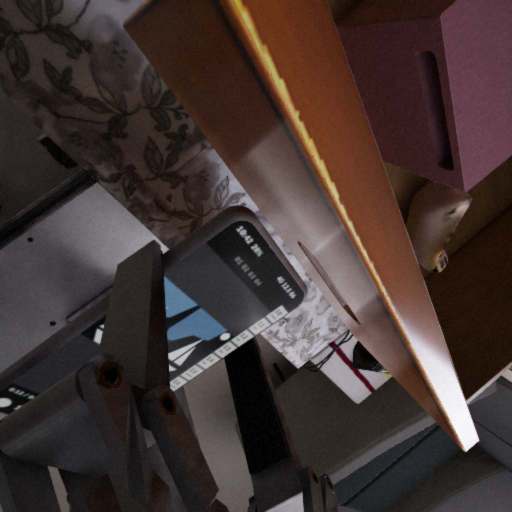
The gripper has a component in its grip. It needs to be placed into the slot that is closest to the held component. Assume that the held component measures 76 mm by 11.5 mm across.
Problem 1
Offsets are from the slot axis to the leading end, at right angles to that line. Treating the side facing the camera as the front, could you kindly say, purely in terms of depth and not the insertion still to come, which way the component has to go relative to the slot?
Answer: Toward the back
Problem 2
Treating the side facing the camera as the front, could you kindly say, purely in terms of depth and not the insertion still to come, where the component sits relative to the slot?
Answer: In front of it
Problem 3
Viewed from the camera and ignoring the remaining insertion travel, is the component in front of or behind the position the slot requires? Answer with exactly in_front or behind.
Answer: in_front
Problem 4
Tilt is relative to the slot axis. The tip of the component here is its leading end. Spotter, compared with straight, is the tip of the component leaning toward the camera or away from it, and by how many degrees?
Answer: Toward the camera, 4°
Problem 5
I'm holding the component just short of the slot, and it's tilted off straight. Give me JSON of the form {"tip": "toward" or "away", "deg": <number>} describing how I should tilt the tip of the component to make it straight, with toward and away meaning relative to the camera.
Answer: {"tip": "away", "deg": 4}
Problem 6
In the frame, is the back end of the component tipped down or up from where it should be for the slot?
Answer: up
